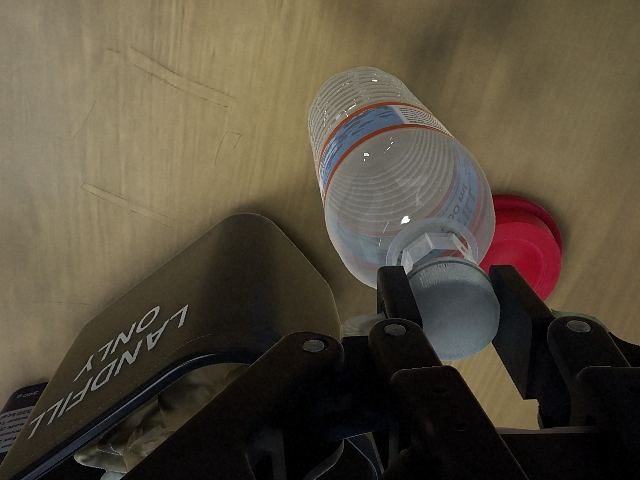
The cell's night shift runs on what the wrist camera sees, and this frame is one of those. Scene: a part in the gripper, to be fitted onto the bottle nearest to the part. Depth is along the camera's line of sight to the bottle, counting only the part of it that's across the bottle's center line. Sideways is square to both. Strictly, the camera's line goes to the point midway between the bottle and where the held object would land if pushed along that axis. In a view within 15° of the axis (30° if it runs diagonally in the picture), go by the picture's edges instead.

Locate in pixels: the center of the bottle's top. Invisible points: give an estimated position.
[440, 276]
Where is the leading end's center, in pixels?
[443, 299]
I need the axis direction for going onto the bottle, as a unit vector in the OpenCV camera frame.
[-0.07, -0.45, 0.89]
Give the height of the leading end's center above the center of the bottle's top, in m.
0.0114
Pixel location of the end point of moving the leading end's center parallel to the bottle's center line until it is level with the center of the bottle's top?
[434, 279]
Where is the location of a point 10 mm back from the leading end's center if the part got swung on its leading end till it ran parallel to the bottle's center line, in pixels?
[453, 318]
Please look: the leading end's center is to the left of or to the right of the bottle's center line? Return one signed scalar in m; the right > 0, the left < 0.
-0.0023
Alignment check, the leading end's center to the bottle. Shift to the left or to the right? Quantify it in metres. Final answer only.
0.0023 m right
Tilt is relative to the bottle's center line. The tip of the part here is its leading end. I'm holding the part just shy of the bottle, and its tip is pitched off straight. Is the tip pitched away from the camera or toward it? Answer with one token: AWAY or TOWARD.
AWAY
